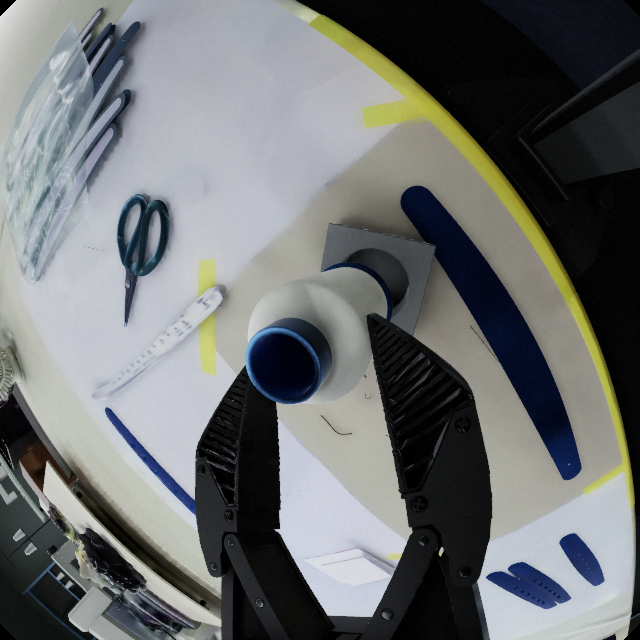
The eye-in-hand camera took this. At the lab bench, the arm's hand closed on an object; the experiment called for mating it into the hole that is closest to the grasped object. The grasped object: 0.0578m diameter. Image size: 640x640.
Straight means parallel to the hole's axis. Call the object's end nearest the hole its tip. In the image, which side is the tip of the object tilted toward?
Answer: Right
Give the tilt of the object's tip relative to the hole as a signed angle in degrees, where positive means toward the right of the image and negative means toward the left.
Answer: +2°
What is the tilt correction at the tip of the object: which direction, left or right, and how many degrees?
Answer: Left, 2°
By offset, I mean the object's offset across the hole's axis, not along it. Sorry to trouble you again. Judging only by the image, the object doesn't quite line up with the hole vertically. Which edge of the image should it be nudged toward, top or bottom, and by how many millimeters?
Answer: Top, 7.3 mm
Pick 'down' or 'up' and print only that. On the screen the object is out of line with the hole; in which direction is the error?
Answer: down
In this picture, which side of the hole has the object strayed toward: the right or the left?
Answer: It has strayed toward the left.
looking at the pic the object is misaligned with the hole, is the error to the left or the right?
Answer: to the left
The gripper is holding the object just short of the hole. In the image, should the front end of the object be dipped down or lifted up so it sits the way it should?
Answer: up
